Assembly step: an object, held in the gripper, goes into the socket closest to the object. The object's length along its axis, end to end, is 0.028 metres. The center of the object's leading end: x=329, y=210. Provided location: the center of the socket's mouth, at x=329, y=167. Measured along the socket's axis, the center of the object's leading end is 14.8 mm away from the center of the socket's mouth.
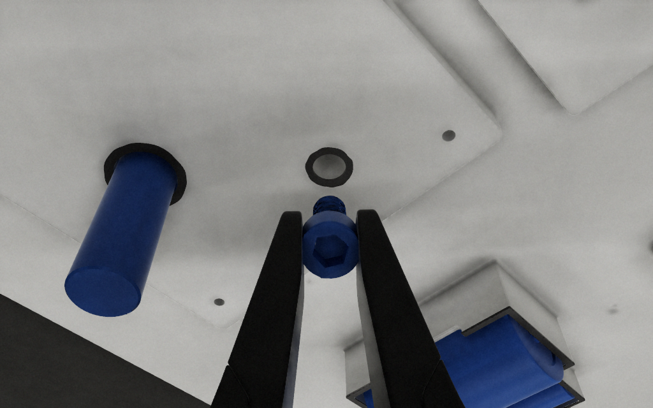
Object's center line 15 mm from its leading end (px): x=329, y=230
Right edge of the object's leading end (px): x=345, y=210
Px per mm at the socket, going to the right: 3.8
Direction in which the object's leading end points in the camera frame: [0.00, -0.28, 0.96]
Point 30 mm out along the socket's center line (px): x=331, y=244
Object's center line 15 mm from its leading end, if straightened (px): x=330, y=251
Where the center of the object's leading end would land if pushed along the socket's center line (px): x=328, y=175
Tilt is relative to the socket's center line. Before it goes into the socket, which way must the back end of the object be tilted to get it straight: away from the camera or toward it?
The back end must be tilted 22° away from the camera.
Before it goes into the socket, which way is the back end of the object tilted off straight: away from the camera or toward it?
The back end is tilted 22° toward the camera.
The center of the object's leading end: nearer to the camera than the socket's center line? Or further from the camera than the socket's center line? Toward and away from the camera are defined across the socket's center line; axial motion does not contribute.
Further
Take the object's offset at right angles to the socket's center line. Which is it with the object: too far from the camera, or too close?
Too far from the camera, 2.5 mm.
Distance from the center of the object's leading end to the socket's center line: 2.5 mm
